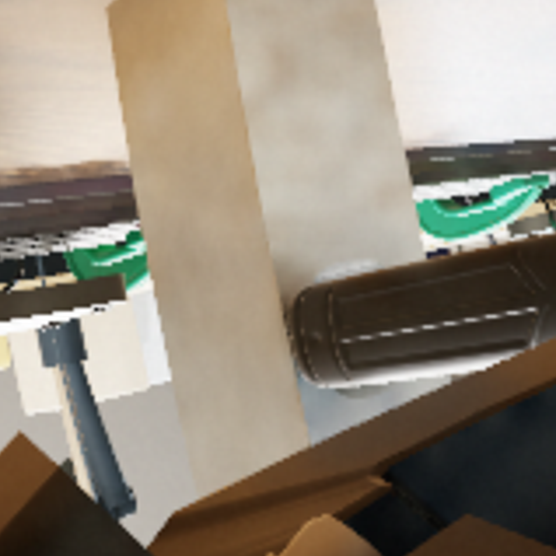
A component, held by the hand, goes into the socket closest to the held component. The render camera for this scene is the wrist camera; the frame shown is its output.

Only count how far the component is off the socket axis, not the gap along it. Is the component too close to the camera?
Yes.

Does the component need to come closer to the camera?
No.

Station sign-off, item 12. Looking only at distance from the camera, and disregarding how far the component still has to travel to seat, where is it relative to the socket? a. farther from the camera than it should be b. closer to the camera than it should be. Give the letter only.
b
